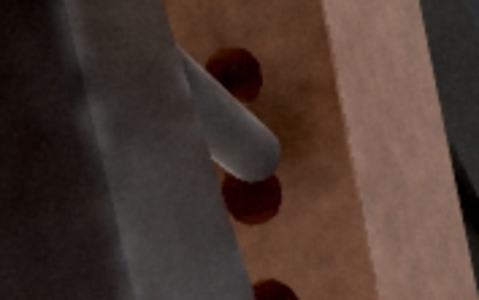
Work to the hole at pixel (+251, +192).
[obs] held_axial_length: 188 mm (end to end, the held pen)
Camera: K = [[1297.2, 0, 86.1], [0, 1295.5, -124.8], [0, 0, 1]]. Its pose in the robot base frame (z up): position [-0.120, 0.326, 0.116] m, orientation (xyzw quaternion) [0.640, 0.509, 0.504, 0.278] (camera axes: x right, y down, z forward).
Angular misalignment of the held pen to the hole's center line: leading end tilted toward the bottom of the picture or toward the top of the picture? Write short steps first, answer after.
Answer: Leading end at (257, 157)
20 mm back along its center line: (211, 119)
If it were straight, that would be at (194, 167)
The difference has a component of 44.5 px toward the top of the picture
At about 8.41 px/mm, that's 44.5 / 8.41 = 5.3 mm
Its rear end leans asin(5.3 / 20) = 15° that way, so its leading end points toward the bottom of the picture
So: down
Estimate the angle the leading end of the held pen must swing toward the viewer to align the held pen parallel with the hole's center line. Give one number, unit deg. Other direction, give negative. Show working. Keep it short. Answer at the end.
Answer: Leading end at (257, 157)
20 mm back along its center line: (211, 119)
If it were straight, that would be at (194, 167)
The difference has a component of 23.1 px toward the viewer
At about 7.47 px/mm, that's 23.1 / 7.47 = 3.1 mm
Its rear end leans asin(3.1 / 20) = 9° that way, so its leading end points away from the viewer
So: 9
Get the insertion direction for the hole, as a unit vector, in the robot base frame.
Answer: [0.83, 0.56, 0.00]
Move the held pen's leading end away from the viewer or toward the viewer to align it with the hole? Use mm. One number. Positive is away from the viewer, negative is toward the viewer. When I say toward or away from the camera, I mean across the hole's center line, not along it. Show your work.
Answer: Leading end at (257, 157), hole at (251, 192)
Gap along the axis ≈ 5.1 mm
Pushed straight in, it lands at (271, 155)
Its miss has a component of 27.6 px toward the viewer
Scale that way ≈ 6.7 px/mm
Offset = 27.6 / 6.7 = 4.1 mm
So: 4.1
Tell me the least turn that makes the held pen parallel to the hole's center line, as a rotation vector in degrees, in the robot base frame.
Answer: [-7, 11, 12]
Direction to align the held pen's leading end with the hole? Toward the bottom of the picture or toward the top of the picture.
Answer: down
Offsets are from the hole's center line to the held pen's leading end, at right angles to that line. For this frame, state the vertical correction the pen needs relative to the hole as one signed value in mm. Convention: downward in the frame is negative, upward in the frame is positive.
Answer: -4.4 mm
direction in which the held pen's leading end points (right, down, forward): [0.39, 0.42, 0.82]
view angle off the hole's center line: 23 deg
